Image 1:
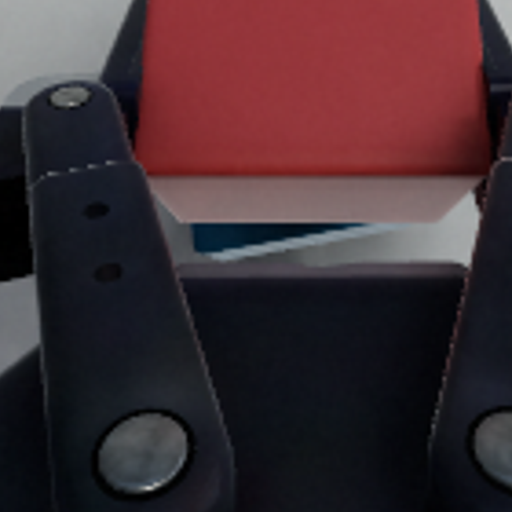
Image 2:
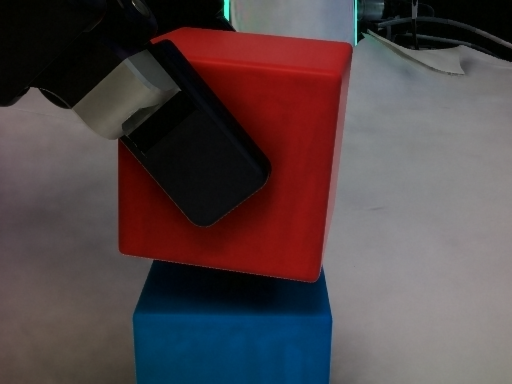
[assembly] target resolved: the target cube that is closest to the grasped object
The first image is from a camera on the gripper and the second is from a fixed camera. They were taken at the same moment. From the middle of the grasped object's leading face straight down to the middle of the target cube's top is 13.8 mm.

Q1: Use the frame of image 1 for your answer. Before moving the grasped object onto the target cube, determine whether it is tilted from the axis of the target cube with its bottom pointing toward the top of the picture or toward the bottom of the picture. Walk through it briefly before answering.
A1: Bottom at [309, 92]
30 mm back along its center line: [310, 44]
If it were straight, that would be at [308, 56]
The difference has a component of 11.8 px toward the top of the picture
At about 5.86 px/mm, that's 11.8 / 5.86 = 2.0 mm
Its top leans asin(2.0 / 30) = 4° that way, so its bottom points toward the bottom of the picture
So: down
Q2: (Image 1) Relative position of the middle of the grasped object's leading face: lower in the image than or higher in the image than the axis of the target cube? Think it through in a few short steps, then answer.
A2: Bottom at [309, 92], target cube at [295, 109]
Gap along the axis ≈ 13.8 mm
Pushed straight on, it lands at [309, 105]
Its miss has a component of 3.6 px toward the top of the picture
Scale that way ≈ 4.74 px/mm
Offset = 3.6 / 4.74 = 0.8 mm
So: higher
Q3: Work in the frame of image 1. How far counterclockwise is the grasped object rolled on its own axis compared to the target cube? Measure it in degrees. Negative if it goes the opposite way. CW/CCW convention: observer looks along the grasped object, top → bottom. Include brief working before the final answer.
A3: Across its bottom, its midline runs from [184, 92] to [433, 92]
Matched to the target cube, that would run from [184, 112] to [431, 73]
So it's rolled about 9° clockwise
So: -9
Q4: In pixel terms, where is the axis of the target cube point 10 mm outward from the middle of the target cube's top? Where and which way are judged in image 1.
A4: [294, 100]
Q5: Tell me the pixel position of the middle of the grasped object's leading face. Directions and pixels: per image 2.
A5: [236, 230]
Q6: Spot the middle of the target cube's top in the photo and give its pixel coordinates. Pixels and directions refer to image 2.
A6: [236, 272]
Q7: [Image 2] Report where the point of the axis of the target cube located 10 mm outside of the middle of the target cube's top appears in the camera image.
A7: [236, 239]
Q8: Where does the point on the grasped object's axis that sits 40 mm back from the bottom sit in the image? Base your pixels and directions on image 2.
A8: [245, 84]
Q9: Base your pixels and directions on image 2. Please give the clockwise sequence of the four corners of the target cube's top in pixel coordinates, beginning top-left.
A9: [160, 236], [319, 238], [333, 317], [130, 314]
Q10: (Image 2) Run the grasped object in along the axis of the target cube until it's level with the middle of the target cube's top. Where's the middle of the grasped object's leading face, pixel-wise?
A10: [236, 277]
